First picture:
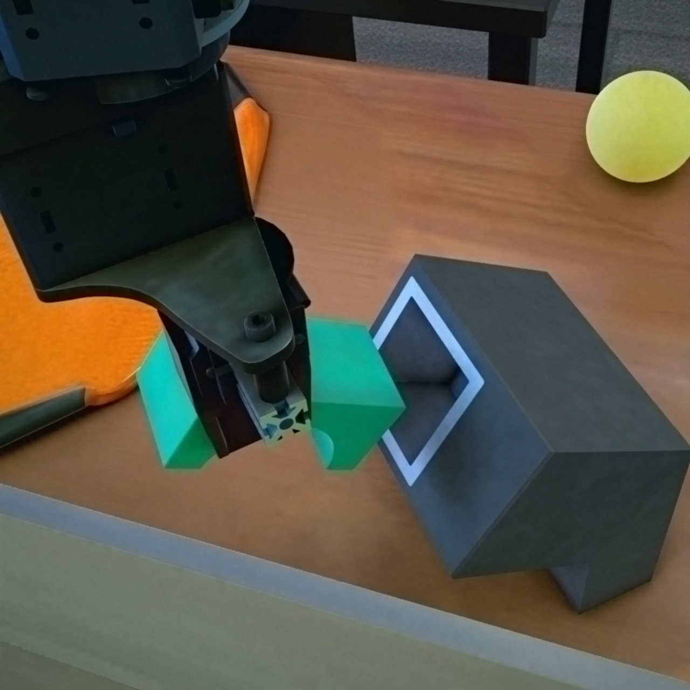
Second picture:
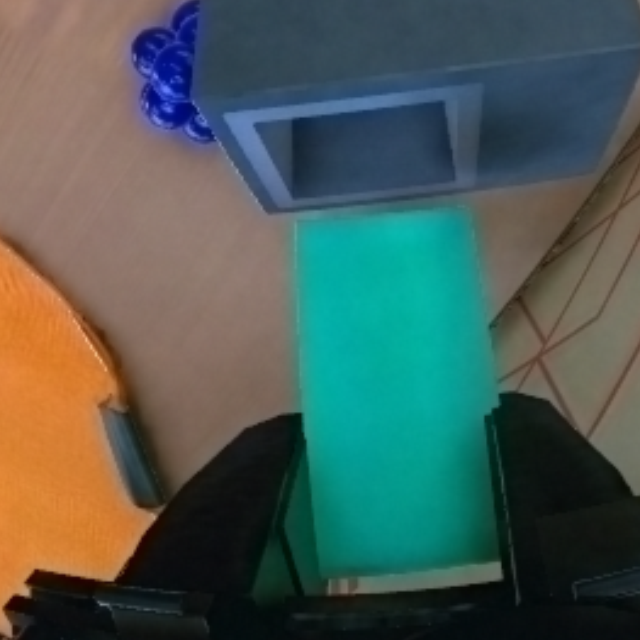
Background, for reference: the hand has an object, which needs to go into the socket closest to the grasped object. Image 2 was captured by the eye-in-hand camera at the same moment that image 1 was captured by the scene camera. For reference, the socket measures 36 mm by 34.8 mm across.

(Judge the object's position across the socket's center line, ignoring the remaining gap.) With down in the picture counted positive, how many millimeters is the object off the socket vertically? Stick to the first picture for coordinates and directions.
5 mm
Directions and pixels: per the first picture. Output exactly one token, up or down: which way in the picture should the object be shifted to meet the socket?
up
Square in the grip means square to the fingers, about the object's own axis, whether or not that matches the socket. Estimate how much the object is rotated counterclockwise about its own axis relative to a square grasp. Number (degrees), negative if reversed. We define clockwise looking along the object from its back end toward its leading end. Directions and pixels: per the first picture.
-8
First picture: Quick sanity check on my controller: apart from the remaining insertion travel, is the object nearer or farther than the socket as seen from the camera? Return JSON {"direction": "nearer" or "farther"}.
{"direction": "farther"}
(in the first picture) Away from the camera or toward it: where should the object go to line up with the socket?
Toward it
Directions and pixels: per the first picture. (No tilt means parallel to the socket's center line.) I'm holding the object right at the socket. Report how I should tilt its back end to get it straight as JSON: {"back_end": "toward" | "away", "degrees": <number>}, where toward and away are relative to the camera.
{"back_end": "away", "degrees": 2}
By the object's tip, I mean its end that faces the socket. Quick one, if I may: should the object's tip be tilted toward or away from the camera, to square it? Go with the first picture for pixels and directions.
Toward
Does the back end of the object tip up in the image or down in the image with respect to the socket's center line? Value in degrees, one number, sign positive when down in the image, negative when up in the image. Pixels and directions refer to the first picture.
-2
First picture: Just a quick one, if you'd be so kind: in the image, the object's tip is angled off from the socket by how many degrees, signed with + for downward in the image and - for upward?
+2°
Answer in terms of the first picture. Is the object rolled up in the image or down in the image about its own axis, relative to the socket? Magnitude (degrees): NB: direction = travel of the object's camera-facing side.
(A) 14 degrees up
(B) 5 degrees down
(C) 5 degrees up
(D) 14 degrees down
B
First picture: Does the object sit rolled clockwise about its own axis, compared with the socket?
yes
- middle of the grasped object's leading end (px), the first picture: (360, 397)
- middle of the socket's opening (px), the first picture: (411, 380)
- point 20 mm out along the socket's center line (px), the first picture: (355, 378)
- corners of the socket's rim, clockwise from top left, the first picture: (411, 295), (469, 381), (410, 466), (360, 379)
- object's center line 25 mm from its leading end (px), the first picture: (287, 392)
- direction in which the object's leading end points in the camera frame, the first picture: [0.79, 0.08, 0.61]
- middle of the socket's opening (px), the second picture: (365, 156)
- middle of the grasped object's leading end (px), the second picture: (382, 243)
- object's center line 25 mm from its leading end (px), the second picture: (395, 370)
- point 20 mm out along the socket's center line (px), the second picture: (373, 254)
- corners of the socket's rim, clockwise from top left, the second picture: (251, 122), (458, 98), (456, 181), (293, 199)
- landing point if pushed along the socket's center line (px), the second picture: (375, 168)
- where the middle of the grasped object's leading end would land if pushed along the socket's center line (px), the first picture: (403, 398)
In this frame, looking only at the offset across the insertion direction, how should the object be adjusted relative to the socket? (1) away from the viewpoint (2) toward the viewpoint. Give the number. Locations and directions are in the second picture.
2
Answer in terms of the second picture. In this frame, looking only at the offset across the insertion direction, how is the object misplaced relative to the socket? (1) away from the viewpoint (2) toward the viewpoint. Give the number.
1
